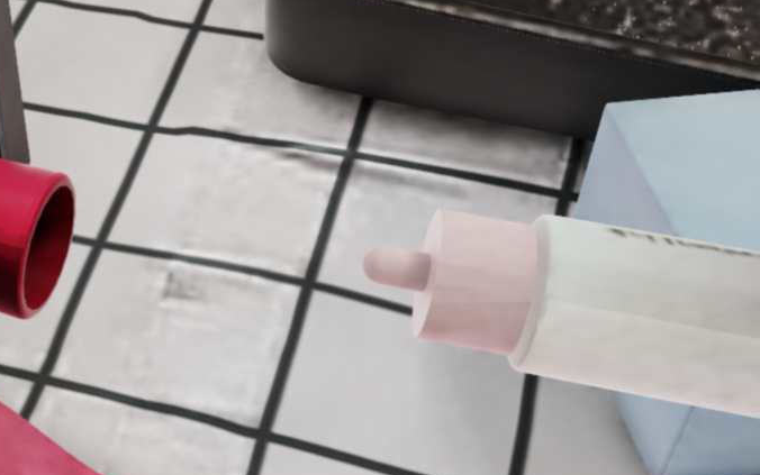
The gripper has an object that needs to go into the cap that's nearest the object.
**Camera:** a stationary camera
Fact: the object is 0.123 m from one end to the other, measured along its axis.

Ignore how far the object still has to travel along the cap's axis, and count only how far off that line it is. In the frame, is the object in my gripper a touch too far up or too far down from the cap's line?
up
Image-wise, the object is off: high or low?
High
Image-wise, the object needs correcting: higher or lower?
Lower
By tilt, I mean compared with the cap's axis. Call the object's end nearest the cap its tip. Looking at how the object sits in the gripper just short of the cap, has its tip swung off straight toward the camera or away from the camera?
Its tip has swung 9° toward the camera.
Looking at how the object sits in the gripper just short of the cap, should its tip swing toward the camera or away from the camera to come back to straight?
Its tip should swing 9° away from the camera.
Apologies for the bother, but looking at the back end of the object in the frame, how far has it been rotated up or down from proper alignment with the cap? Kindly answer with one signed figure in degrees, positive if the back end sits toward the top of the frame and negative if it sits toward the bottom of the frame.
+4°
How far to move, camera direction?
6 mm away from the camera.
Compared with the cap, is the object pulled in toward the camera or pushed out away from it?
Pulled in
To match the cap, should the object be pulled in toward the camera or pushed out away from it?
Pushed out
